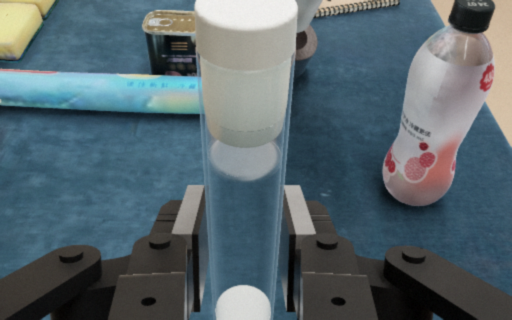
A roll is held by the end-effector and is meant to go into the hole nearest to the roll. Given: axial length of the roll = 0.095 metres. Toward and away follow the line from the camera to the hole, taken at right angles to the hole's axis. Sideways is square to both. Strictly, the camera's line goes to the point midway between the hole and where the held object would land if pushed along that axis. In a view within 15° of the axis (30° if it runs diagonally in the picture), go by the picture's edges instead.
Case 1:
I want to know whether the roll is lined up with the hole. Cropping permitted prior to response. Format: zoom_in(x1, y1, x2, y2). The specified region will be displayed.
zoom_in(220, 0, 320, 100)
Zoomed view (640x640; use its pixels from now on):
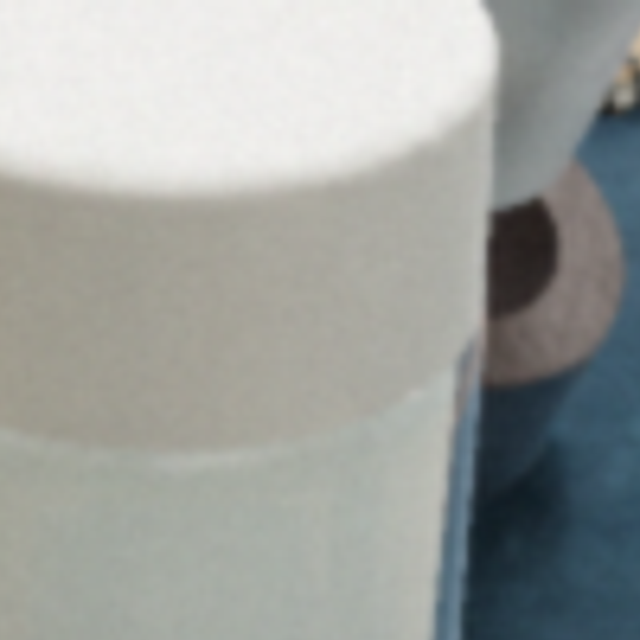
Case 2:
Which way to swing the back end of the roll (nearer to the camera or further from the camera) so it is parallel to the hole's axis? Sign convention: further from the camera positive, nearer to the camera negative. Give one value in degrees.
7
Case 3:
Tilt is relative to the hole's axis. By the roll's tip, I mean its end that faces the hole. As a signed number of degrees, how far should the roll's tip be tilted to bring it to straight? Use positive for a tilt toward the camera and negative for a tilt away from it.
+7°
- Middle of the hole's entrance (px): (442, 225)
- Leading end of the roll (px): (459, 110)
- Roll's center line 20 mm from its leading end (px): (490, 47)
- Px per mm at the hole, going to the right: 5.0
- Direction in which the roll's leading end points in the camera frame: [-0.23, 0.33, 0.92]
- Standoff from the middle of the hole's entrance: 29.7 mm
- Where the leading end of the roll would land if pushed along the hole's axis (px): (409, 211)
